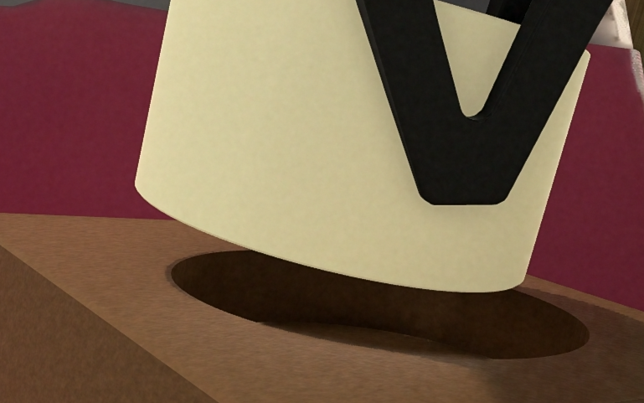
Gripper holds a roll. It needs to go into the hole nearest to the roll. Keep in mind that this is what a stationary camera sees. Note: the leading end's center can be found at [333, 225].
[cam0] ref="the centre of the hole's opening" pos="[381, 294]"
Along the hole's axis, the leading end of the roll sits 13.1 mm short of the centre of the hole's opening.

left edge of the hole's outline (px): [176, 264]
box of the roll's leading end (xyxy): [135, 171, 523, 293]
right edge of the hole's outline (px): [584, 324]
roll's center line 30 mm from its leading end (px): [367, 88]
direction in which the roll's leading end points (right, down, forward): [-0.25, 0.95, 0.21]
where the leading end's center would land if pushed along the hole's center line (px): [325, 283]
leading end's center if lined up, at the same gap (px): [390, 235]
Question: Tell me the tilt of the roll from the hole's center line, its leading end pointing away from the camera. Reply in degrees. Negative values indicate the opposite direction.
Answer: 3
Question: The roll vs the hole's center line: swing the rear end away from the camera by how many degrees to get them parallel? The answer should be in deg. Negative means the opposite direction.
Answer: 3
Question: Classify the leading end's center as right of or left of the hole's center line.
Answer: left
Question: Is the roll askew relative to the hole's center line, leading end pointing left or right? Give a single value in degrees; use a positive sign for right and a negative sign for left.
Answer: -6
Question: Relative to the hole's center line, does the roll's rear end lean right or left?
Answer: right
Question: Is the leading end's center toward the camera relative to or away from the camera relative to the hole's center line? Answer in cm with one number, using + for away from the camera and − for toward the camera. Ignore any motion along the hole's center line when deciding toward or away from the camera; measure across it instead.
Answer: 0.3
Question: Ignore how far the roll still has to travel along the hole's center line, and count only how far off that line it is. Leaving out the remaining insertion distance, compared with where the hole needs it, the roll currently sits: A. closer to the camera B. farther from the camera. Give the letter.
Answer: B
